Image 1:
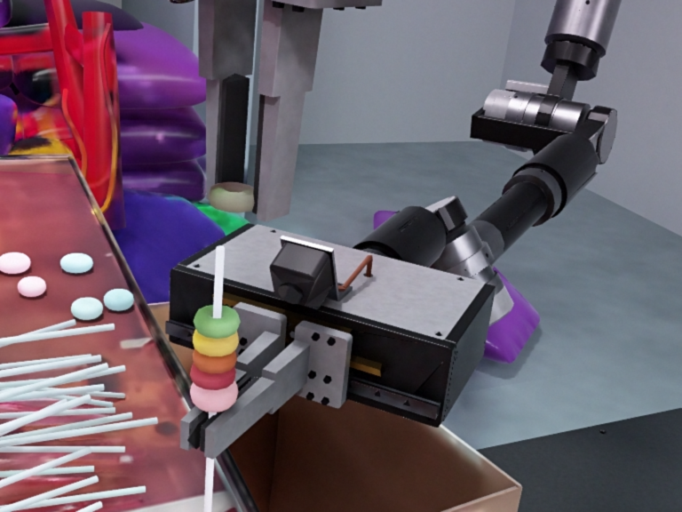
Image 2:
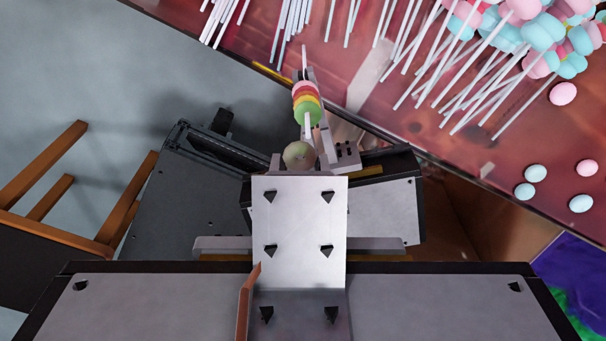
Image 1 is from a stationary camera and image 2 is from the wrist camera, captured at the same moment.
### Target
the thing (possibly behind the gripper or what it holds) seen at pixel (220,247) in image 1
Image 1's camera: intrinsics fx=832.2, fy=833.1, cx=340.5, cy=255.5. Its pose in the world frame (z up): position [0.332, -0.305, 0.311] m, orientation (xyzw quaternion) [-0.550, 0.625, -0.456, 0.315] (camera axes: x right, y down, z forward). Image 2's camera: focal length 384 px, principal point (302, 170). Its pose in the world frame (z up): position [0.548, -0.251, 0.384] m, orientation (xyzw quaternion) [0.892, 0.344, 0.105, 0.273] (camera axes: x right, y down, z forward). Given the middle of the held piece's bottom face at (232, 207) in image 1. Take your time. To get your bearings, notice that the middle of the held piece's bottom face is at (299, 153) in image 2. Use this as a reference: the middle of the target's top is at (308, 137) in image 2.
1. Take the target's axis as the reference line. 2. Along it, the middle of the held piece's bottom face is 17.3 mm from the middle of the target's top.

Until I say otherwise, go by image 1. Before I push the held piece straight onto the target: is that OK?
Not yet. Shift the held piece 3.6 mm to the left and 2.9 mm away from the viewer. Then guide it straight on.
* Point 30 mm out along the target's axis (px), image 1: (224, 170)
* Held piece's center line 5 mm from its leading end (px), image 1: (233, 194)
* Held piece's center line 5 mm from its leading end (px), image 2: (299, 158)
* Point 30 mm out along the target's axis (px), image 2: (308, 165)
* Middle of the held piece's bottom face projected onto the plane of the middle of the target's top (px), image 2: (300, 137)
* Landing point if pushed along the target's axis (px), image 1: (230, 250)
